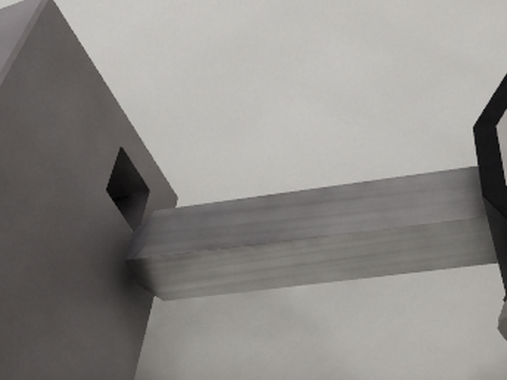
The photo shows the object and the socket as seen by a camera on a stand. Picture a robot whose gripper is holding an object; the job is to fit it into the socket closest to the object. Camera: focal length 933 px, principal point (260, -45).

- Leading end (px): (133, 258)

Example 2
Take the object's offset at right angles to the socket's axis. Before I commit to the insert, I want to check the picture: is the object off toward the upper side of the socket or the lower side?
It's off toward the lower side in the picture.

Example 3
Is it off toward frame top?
No
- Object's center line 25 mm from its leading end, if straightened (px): (295, 216)

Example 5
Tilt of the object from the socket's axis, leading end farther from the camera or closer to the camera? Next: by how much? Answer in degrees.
4° closer

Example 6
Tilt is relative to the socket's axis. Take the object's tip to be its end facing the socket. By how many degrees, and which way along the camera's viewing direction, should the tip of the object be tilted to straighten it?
4° away from the camera
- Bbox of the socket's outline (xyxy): [105, 145, 150, 237]

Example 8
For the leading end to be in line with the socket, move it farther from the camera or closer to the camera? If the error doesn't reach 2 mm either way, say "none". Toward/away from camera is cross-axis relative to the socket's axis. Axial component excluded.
Farther

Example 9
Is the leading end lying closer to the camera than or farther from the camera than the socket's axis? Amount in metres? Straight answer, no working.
0.0040 m closer
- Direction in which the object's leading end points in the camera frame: [-0.95, 0.19, 0.23]
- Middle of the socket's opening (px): (128, 190)
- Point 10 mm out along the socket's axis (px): (188, 173)
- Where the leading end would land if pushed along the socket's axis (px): (130, 259)

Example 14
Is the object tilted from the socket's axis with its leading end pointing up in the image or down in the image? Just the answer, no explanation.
Up

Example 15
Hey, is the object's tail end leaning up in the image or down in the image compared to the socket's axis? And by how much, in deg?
7° down

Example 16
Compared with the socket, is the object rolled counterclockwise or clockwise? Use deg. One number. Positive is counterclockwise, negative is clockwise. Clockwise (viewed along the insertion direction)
3
